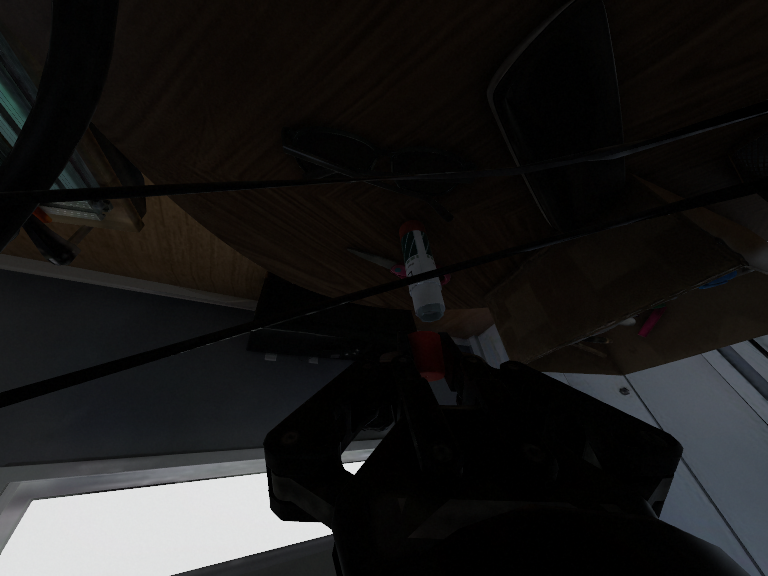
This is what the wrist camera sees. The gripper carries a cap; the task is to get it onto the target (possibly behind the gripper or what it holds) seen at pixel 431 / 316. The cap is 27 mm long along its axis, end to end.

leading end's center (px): [421, 338]
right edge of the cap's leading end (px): [440, 336]
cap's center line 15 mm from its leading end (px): [424, 359]
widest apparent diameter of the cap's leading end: 37 px
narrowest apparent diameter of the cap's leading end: 15 px
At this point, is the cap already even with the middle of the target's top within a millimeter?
no
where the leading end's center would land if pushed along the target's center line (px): [417, 316]
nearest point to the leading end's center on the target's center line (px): [436, 338]
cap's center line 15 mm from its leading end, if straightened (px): [425, 359]
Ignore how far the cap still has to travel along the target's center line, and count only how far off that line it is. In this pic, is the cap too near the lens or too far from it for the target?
Too near
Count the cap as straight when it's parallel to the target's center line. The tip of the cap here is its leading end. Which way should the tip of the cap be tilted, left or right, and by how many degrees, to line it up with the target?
Left, 4.1 degrees
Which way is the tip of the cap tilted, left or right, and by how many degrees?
Right, 4.1 degrees
